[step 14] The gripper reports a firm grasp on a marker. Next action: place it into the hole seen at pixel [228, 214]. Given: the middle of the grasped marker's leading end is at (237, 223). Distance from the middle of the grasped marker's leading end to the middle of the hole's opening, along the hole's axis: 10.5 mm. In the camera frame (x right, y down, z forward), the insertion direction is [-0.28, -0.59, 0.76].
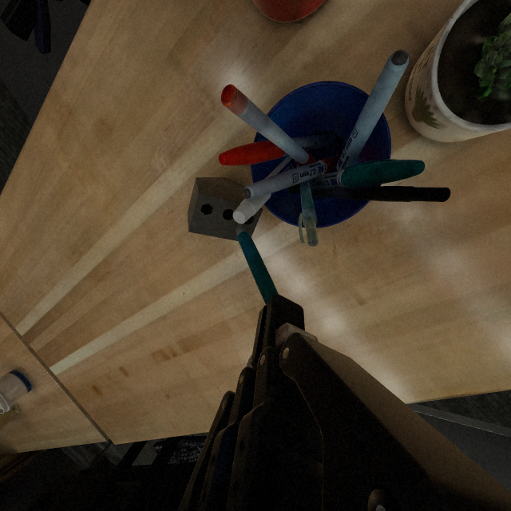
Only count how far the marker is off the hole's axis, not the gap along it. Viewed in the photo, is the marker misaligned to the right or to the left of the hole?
Right

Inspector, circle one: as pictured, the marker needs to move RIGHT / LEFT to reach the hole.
Left

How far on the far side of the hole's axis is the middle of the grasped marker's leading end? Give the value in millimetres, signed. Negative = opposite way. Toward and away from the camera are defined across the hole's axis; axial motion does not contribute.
6

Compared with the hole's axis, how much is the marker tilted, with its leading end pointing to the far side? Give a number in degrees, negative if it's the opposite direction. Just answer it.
-14

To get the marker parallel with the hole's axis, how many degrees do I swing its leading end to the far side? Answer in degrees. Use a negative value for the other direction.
14

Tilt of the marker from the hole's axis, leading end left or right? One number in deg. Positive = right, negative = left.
-1

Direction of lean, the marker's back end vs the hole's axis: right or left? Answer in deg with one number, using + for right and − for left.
1
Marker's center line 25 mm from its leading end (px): (247, 245)
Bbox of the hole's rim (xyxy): [222, 208, 234, 220]
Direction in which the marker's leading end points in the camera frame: [-0.35, -0.74, 0.58]
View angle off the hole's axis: 28°
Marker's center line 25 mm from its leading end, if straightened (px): (245, 239)
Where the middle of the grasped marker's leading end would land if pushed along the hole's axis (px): (235, 218)
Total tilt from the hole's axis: 14°
